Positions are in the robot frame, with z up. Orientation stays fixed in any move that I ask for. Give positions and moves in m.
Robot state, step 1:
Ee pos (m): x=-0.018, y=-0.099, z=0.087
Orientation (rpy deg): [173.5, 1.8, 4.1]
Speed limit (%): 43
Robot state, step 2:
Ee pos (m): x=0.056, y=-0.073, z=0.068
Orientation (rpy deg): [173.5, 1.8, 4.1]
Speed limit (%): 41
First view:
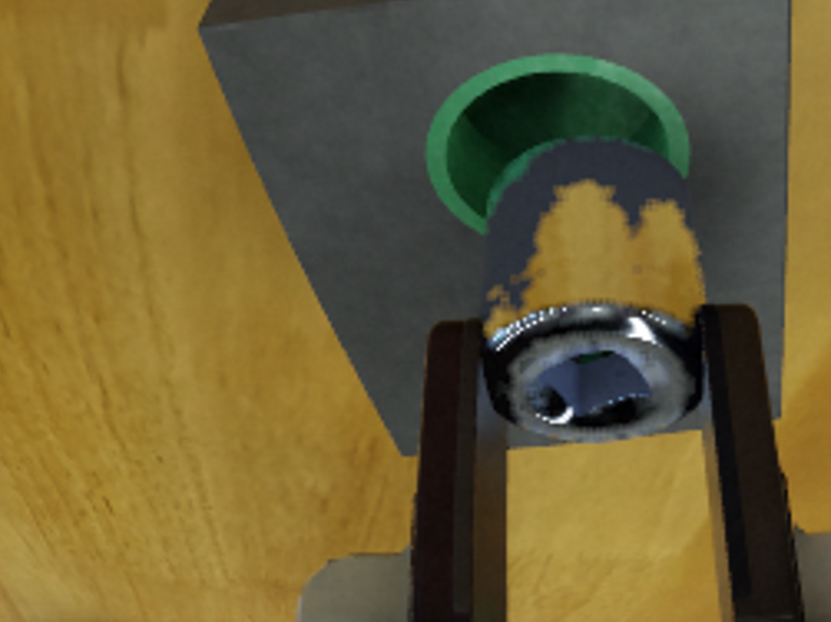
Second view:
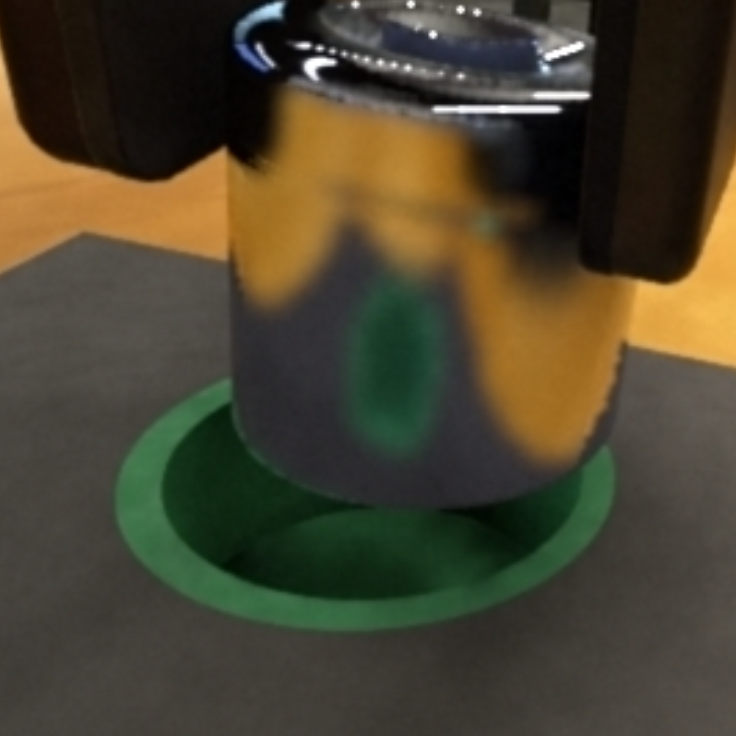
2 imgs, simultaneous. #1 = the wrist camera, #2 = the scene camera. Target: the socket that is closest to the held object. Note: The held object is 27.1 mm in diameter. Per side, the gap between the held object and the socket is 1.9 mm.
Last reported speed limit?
41%
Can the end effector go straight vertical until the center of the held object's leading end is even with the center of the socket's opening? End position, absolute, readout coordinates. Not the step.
x=0.056, y=-0.073, z=0.060
